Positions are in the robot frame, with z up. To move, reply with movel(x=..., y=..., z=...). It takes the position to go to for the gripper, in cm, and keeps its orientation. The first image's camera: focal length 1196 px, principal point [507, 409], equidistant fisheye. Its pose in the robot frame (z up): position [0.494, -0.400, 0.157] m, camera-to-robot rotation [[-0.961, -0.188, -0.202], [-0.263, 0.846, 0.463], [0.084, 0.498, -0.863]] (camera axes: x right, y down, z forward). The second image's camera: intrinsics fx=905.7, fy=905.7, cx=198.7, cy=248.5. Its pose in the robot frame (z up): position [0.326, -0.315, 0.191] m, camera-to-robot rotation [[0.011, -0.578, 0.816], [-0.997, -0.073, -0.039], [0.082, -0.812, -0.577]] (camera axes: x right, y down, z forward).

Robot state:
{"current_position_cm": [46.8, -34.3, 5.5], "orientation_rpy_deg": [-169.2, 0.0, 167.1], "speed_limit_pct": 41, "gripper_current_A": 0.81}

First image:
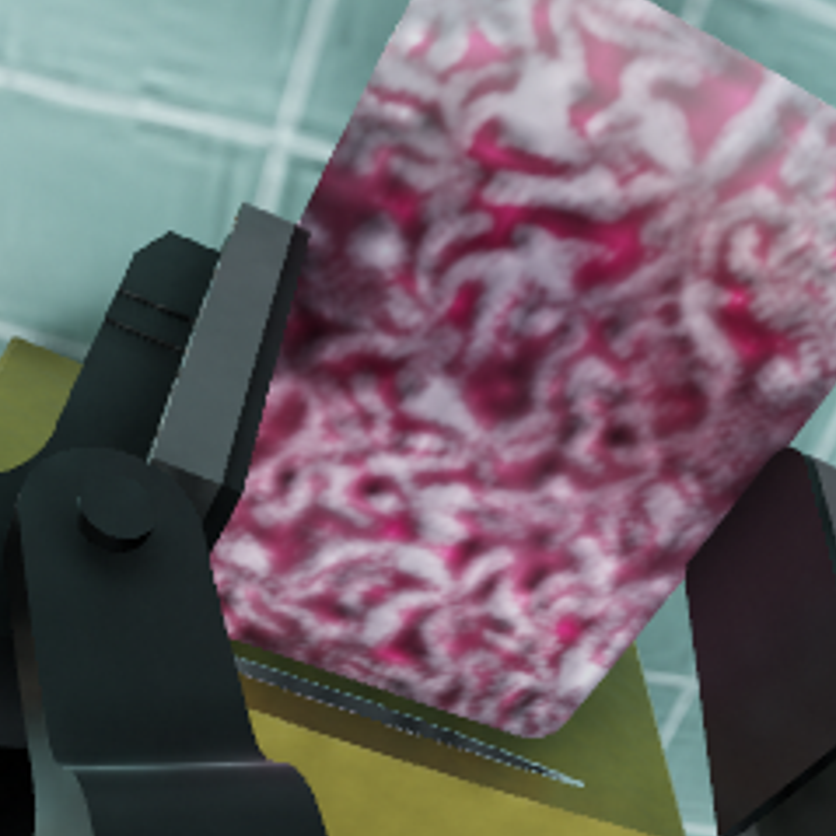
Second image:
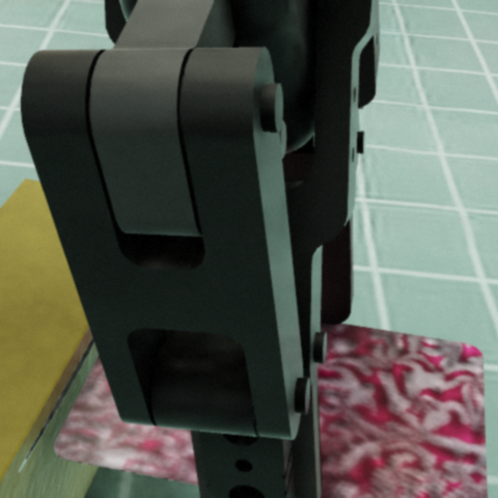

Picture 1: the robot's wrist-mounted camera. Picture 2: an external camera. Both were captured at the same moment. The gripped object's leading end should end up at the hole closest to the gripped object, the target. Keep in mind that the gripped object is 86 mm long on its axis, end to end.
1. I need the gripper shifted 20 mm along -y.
movel(x=46.8, y=-36.3, z=5.5)
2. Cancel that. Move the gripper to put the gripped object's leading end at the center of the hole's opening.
movel(x=46.6, y=-34.0, z=5.7)
